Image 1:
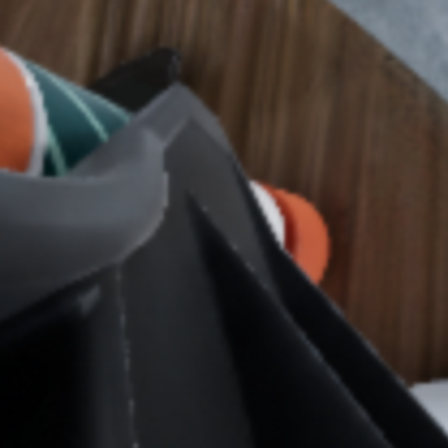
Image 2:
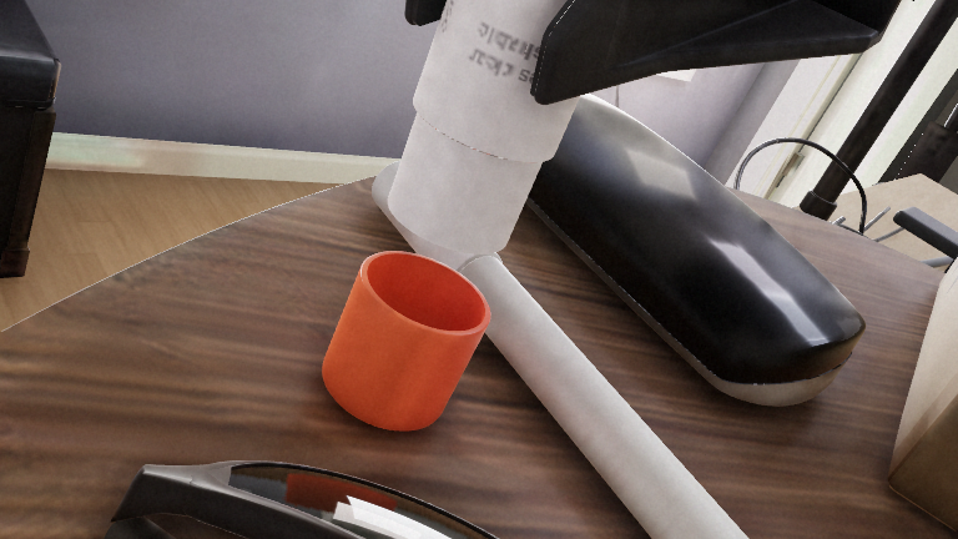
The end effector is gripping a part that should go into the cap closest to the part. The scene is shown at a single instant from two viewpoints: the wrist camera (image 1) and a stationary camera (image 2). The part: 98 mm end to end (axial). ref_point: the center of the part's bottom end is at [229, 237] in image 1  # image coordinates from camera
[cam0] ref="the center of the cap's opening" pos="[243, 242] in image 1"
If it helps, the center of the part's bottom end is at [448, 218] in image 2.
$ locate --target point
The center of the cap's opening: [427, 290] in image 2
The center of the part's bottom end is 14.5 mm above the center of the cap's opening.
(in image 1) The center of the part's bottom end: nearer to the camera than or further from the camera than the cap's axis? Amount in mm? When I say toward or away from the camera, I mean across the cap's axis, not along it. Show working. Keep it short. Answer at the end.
Image 1: leading end at [229, 237], cap at [243, 242]
Image 2: leading end at [448, 218], cap at [427, 290]
Let g be the gap along the axis, d the offset away from image 1's camera, and s the offset downward in image 1
s ≈ -0.7 mm
In image 1 it looks 3.0 mm out along the axis: 0.39 g + 0.92 d + 0.01 s = 3.0
In image 2 it looks 13.7 mm out along the axis: 0.87 g - 0.43 d + 0.24 s = 13.7
Solving: g = 14.5 mm, d = -2.9 mm
Answer: nearer, 2.9 mm
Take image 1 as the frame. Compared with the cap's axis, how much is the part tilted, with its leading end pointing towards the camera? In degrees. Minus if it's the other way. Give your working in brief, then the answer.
Leading end at [229, 237]
10 mm back along its center line: [209, 232]
If it were straight, that would be at [208, 234]
The difference has a component of 0.8 px nearer to the camera
At about 4.71 px/mm, that's 0.8 / 4.71 = 0.2 mm
Its back end leans asin(0.2 / 10) = 1° that way, so its leading end points further from the camera
Answer: -1
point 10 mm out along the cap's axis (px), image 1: [225, 240]
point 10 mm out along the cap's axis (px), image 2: [446, 247]
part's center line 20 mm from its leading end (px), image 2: [486, 121]
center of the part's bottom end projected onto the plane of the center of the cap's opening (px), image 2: [420, 281]
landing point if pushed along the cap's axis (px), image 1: [255, 240]
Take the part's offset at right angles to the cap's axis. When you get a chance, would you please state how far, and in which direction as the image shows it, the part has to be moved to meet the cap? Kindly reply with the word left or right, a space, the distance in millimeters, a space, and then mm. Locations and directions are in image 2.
right 2.0 mm
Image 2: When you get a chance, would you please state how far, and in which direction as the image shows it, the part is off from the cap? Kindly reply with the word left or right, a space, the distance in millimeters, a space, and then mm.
left 2.0 mm
